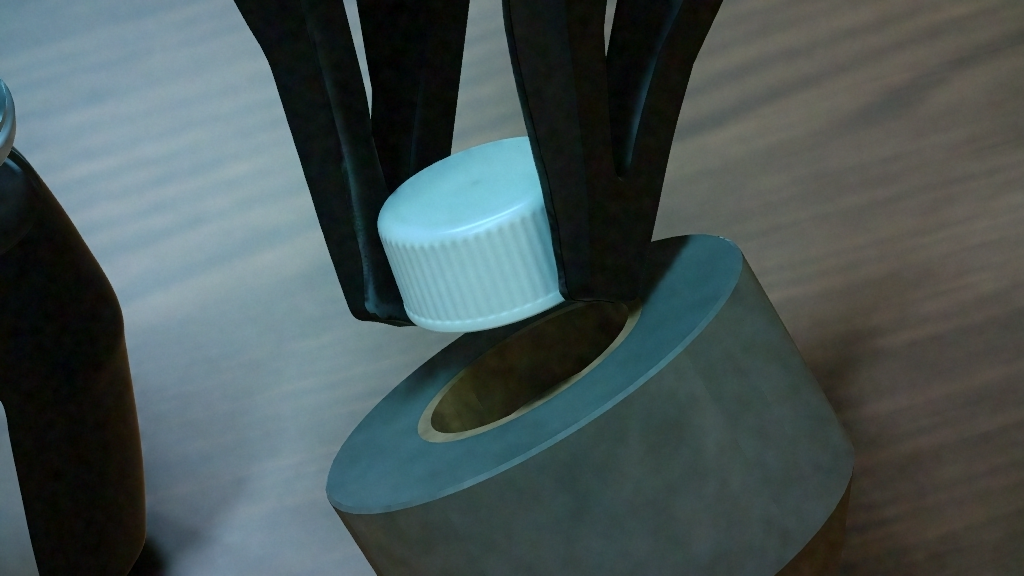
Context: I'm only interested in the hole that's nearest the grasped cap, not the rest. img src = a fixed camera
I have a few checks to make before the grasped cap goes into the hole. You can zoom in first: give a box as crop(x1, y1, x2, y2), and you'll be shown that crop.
crop(310, 90, 740, 520)
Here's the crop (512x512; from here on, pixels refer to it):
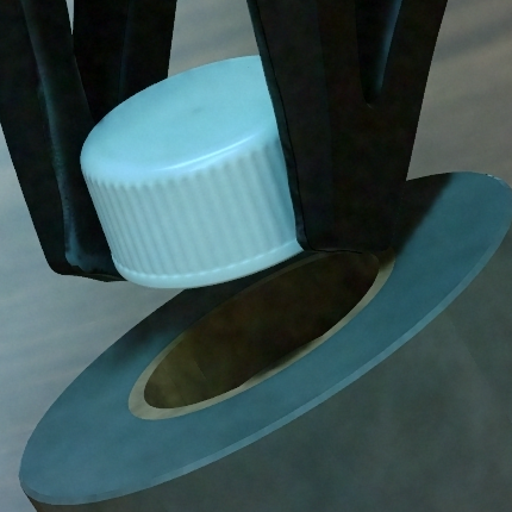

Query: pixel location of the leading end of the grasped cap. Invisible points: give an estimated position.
(238, 223)

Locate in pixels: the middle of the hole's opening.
(260, 328)

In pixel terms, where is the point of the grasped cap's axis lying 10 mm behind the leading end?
(211, 148)

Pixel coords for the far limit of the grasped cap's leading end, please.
(214, 178)

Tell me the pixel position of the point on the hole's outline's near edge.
(281, 363)

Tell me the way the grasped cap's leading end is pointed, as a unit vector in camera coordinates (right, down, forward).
[0.31, 0.86, 0.40]

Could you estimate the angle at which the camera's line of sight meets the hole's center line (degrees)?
73

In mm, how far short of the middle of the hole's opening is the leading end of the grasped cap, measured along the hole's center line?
10.8 mm

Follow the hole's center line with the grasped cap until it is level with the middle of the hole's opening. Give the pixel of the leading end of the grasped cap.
(285, 299)

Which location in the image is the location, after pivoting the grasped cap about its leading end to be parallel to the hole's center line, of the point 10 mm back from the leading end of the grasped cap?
(195, 152)

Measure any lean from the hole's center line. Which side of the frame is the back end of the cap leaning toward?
Right

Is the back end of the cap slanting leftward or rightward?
It slants rightward.

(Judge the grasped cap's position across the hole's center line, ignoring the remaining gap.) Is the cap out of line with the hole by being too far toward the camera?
No

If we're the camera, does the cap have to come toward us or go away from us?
toward us

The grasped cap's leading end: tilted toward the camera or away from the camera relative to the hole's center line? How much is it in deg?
9° away

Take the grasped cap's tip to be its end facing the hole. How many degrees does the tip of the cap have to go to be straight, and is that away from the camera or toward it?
9°, toward the camera

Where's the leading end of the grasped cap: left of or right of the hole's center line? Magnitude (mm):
4.2 mm right

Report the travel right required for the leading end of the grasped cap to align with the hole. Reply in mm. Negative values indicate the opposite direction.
-4.2
